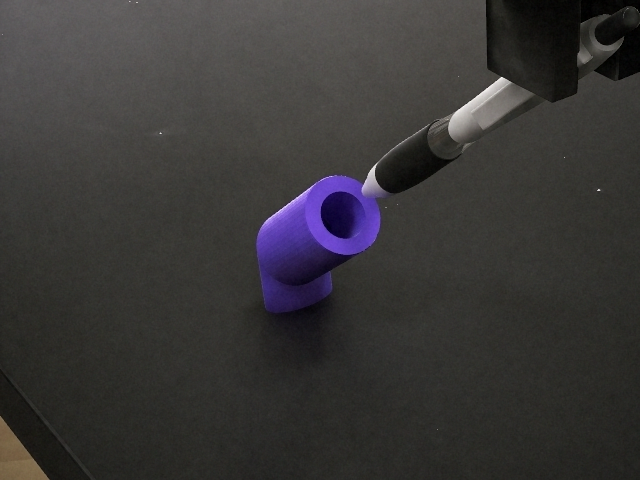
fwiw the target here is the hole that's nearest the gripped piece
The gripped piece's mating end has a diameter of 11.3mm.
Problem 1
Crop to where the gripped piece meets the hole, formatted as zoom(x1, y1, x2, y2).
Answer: zoom(290, 140, 430, 280)
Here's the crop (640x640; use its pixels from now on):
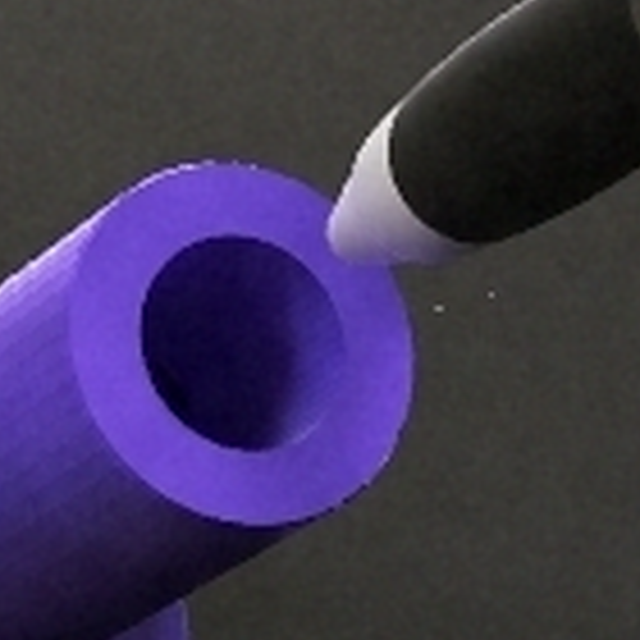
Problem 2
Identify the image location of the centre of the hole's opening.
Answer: (243, 342)
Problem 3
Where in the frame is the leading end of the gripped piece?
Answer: (355, 234)
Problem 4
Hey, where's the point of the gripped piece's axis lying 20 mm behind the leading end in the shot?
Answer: (478, 153)
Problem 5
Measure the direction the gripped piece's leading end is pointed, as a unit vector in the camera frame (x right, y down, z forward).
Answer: [-0.33, 0.21, 0.92]
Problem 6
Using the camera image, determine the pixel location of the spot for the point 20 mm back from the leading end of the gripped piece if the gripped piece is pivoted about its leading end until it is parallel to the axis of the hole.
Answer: (492, 142)
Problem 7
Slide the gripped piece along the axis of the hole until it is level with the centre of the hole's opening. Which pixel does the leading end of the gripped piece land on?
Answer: (332, 250)
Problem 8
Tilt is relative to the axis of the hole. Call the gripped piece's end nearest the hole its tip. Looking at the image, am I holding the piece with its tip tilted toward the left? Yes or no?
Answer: No
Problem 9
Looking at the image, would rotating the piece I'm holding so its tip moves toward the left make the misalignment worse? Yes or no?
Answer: No
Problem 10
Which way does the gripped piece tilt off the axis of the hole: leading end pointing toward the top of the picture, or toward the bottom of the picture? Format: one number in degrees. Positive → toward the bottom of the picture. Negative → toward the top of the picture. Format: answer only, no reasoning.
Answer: -2
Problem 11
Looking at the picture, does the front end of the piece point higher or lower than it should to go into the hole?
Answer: higher
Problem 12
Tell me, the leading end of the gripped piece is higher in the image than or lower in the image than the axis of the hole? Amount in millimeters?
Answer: 6.7 mm higher
